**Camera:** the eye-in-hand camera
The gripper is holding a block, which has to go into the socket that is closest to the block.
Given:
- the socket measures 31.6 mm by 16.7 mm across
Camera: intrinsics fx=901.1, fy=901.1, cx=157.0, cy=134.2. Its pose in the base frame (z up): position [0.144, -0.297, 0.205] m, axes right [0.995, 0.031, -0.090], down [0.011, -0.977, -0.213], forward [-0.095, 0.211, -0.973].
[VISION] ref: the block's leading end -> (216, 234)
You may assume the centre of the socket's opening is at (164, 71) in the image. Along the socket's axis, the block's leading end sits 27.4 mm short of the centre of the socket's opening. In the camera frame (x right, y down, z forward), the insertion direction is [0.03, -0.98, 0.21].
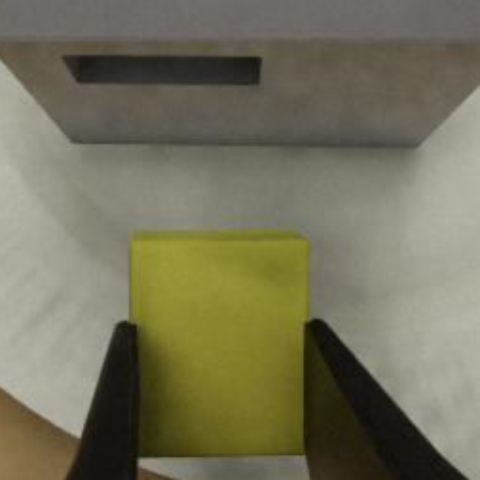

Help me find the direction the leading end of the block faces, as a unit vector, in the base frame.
[-0.01, 0.97, 0.25]
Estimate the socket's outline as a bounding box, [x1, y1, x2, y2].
[59, 55, 262, 85]
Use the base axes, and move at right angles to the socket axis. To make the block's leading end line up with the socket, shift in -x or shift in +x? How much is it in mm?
-x, 9.2 mm
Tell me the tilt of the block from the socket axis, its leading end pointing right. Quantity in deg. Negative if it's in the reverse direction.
-1
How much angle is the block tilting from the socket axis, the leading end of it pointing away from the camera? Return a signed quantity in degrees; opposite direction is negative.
-14
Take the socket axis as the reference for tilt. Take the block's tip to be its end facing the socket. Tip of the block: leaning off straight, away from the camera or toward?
Toward
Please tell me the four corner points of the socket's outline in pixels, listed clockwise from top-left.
(59, 55), (262, 56), (259, 85), (77, 83)
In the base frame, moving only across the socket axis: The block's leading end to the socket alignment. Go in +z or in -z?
-z
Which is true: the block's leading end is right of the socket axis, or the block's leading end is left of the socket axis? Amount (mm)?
right, 8.8 mm
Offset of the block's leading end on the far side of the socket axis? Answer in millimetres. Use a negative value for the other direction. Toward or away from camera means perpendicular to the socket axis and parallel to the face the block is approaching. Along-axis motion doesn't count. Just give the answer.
-6.8
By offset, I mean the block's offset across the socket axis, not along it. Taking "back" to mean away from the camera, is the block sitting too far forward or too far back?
too far forward
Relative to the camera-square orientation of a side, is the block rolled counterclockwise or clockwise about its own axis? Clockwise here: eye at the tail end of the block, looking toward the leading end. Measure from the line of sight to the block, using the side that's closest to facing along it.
clockwise
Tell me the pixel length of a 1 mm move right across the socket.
6.1
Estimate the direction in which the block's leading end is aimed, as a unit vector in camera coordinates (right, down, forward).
[0.00, -1.00, -0.03]
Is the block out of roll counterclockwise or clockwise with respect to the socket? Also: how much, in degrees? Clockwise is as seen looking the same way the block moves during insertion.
clockwise, 7°
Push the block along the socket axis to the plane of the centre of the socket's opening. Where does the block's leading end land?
(219, 60)
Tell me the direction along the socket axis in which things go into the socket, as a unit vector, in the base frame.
[0.00, 1.00, 0.00]
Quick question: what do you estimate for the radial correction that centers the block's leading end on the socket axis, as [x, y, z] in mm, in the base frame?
[-9.2, 0.0, -6.2]
